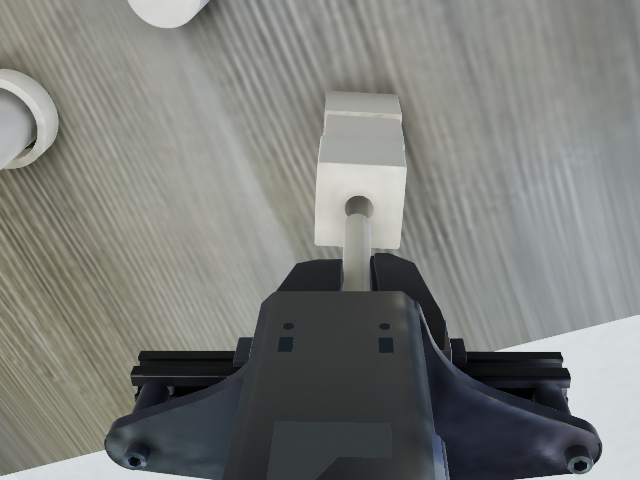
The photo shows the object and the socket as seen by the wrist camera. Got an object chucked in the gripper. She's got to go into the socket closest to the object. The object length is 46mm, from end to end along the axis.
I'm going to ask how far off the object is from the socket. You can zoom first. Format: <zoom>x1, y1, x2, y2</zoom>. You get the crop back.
<zoom>300, 180, 400, 280</zoom>
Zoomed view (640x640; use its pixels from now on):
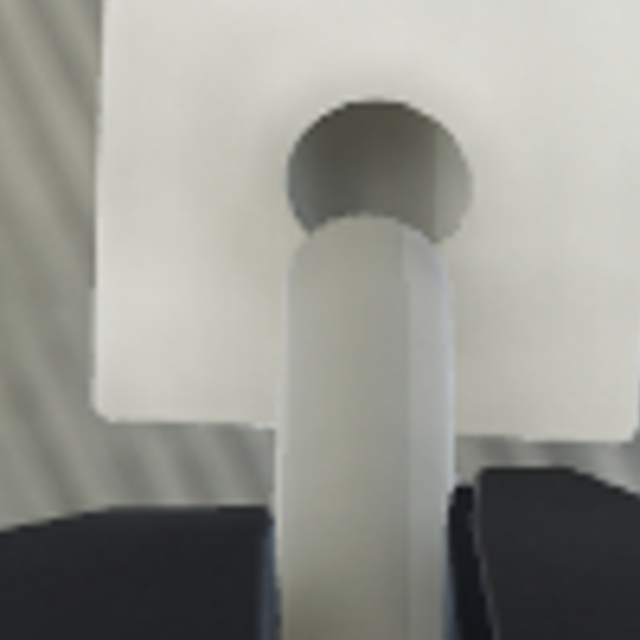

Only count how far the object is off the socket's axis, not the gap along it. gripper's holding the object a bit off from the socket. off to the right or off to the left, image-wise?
to the left

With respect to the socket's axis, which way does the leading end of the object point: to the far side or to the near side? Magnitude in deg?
1.0° to the near side

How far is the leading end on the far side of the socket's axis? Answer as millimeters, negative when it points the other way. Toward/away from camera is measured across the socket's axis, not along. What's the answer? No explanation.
4.7

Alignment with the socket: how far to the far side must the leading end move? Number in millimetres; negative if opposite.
-4.7

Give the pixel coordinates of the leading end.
(365, 285)

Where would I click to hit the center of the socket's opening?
(377, 184)

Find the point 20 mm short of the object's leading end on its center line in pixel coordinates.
(365, 482)

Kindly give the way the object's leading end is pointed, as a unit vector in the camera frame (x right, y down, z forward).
[0.05, -0.49, 0.87]

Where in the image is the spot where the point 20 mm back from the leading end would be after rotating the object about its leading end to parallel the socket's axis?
(369, 476)

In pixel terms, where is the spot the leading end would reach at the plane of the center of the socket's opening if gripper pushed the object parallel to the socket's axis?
(365, 266)
